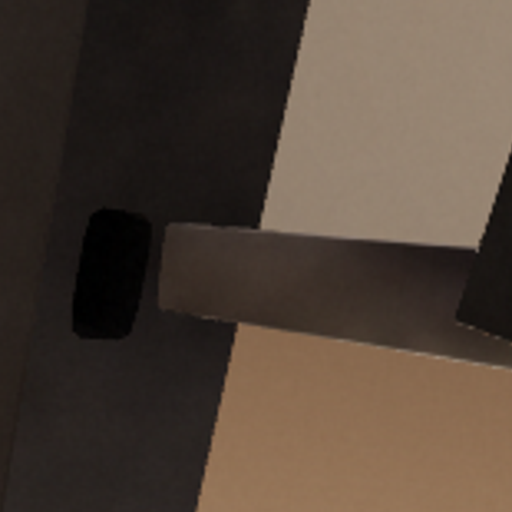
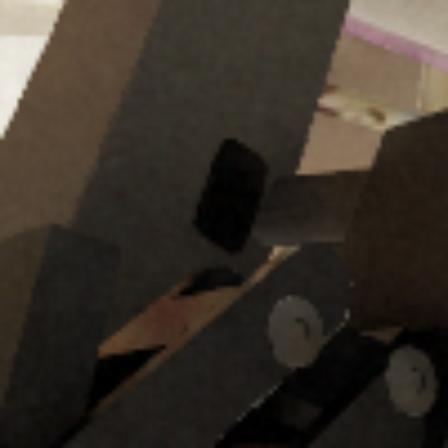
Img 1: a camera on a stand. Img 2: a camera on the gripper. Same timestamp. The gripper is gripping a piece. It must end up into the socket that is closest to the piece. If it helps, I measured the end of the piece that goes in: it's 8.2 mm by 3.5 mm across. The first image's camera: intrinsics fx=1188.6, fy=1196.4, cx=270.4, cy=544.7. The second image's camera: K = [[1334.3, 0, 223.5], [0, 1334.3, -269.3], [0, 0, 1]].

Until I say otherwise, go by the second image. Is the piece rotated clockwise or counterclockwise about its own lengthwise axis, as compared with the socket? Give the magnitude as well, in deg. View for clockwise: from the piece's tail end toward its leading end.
2 degrees clockwise

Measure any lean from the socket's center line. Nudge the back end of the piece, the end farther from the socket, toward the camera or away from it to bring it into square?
Away from it

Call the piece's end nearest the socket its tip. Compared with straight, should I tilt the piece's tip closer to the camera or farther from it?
Closer to the camera.

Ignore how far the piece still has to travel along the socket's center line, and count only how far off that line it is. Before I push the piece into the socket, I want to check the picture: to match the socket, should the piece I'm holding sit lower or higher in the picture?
higher

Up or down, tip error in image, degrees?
Up 4°

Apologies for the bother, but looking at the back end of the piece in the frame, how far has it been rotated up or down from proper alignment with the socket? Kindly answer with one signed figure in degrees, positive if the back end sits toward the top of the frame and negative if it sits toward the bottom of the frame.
-4°

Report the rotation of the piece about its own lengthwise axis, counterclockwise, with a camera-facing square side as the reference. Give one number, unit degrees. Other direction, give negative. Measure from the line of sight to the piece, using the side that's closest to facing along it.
-29

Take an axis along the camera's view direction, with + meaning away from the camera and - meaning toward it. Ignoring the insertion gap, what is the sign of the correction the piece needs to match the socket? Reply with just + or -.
+

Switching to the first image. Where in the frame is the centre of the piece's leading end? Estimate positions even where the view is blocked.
(170, 267)

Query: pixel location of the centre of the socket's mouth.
(111, 276)

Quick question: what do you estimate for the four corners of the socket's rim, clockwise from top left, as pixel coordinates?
(89, 205), (156, 215), (132, 341), (66, 337)

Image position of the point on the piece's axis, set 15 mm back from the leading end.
(293, 283)

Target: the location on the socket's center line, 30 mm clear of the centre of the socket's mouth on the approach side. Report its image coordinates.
(321, 365)

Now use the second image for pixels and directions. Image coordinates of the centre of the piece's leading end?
(270, 211)

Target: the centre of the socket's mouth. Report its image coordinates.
(232, 194)

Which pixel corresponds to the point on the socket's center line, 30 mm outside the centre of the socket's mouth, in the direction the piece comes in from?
(393, 161)

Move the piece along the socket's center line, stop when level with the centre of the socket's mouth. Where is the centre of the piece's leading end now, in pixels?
(226, 219)

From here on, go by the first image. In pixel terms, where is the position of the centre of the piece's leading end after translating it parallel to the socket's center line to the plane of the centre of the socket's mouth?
(114, 245)

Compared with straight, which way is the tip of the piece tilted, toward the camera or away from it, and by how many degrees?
Toward the camera, 3°

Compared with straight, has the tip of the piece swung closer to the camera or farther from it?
closer

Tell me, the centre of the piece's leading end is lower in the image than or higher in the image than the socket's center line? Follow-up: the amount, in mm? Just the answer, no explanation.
2.9 mm higher

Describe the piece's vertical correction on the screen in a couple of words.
Move it down

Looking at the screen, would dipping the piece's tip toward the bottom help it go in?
No

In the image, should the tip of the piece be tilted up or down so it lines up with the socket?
up
